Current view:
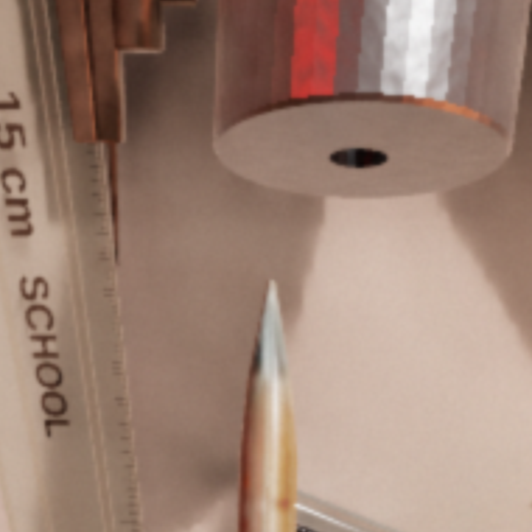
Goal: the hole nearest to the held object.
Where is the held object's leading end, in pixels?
(271, 281)
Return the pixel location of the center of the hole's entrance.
(358, 158)
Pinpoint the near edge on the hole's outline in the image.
(360, 148)
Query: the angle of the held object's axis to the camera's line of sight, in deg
69 degrees
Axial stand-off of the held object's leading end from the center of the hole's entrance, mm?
15.1 mm
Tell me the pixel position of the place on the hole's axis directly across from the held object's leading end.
(347, 290)
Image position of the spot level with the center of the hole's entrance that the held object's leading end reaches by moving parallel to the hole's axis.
(278, 143)
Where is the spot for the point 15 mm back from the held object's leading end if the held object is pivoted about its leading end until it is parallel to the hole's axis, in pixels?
(264, 407)
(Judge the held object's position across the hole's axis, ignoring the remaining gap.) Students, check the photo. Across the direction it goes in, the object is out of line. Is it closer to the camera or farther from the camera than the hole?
Closer
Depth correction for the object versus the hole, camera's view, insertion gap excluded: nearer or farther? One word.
farther
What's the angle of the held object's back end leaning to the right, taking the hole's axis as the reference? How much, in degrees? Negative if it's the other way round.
3
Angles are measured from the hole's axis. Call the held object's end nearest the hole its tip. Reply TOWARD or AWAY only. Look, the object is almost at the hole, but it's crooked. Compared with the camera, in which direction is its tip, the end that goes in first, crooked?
AWAY
